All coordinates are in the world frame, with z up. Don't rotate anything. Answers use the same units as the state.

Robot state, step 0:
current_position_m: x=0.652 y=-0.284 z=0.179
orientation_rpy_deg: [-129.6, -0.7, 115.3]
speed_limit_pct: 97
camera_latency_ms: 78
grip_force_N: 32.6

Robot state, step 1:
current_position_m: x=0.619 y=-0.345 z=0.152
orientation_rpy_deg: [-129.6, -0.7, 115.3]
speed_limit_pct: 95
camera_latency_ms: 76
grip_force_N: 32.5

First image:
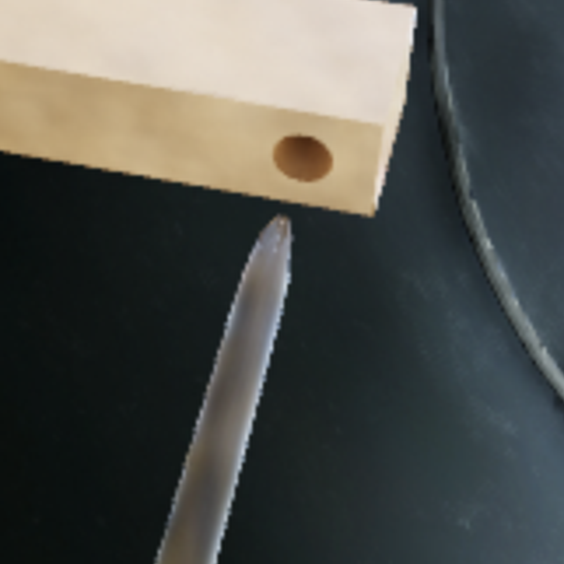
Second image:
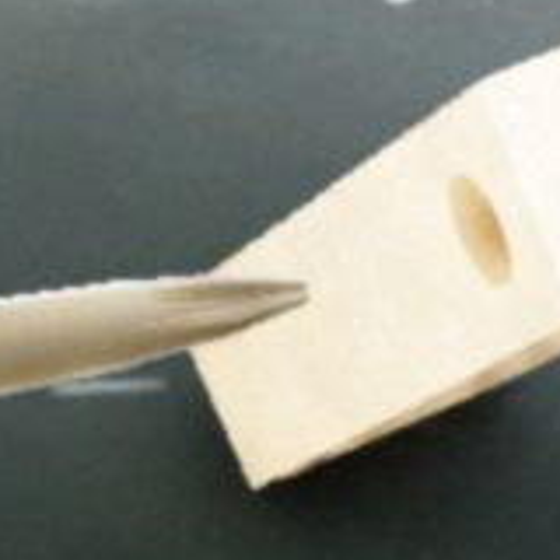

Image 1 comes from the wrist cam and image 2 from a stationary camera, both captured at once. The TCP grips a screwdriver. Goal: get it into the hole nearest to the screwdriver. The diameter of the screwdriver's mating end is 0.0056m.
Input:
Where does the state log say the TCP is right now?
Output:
x=0.619 y=-0.345 z=0.152
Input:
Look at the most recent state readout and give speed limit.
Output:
95%
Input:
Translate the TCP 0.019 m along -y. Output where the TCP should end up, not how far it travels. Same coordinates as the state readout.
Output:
x=0.619 y=-0.364 z=0.152
